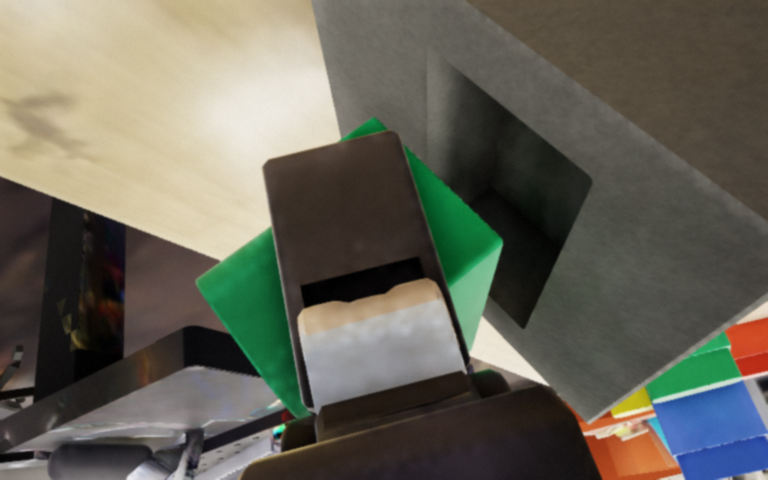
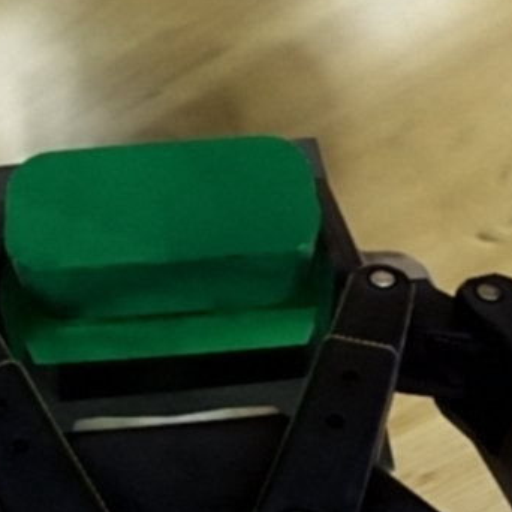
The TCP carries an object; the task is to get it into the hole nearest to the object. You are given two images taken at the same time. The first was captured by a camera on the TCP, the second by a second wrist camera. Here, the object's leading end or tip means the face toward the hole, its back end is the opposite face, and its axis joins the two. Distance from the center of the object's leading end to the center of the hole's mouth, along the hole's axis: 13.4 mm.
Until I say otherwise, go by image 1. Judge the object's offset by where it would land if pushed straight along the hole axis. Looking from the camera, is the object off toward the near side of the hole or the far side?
Far side
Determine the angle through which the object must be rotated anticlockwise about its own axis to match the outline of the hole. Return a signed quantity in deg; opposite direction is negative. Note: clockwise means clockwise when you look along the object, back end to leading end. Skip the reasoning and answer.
1
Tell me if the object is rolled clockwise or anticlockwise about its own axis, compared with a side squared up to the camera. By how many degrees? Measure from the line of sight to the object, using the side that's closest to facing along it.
anticlockwise, 18 degrees
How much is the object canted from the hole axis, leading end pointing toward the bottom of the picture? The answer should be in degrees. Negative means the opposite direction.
0
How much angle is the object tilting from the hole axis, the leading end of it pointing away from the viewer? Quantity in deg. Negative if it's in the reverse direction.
-1
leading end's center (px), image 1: [431, 254]
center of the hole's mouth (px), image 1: [484, 215]
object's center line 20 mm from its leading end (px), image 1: [355, 315]
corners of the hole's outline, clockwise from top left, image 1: [427, 44], [594, 179], [523, 330], [427, 234]
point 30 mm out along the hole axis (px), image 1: [372, 304]
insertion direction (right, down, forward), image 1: [0.77, -0.59, 0.25]
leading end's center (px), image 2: [167, 294]
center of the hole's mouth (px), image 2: [179, 323]
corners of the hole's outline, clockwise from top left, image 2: [44, 273], [298, 249], [324, 375], [47, 402]
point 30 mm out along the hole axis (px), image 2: [179, 263]
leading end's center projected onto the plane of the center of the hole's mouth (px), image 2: [168, 319]
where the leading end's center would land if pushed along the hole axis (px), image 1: [478, 217]
